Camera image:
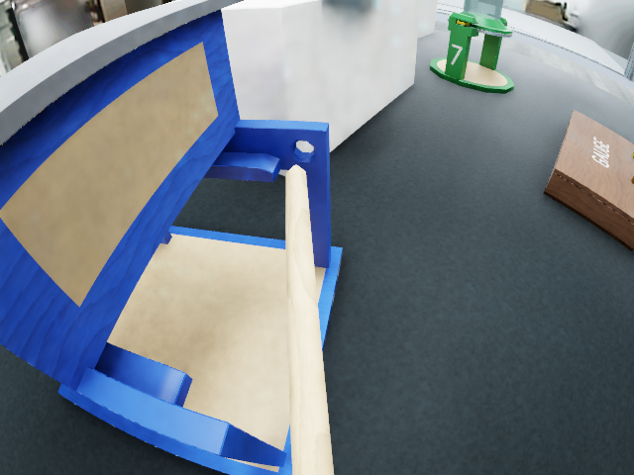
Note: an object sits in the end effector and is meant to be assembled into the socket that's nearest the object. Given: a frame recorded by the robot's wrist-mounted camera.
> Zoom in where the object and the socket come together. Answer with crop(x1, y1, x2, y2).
crop(230, 120, 340, 230)
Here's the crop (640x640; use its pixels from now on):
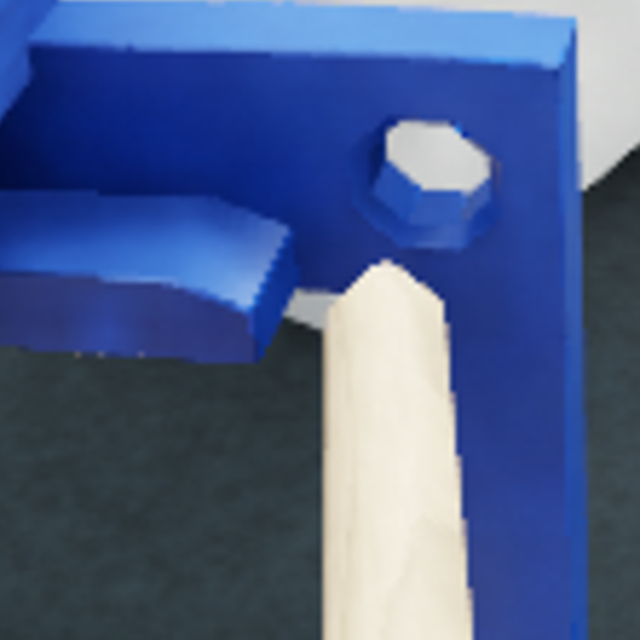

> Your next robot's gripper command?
Tilt the object's back end 12 degrees to the left and 11 degrees further from the camera, pivoting on its leading end. Then guide it straight in.

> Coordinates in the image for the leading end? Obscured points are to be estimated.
(384, 282)

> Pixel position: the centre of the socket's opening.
(424, 183)

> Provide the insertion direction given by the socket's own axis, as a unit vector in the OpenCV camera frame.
[0.19, -0.74, 0.64]

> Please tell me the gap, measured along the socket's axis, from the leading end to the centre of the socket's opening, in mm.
13 mm

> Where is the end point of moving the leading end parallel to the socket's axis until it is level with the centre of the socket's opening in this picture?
(424, 186)
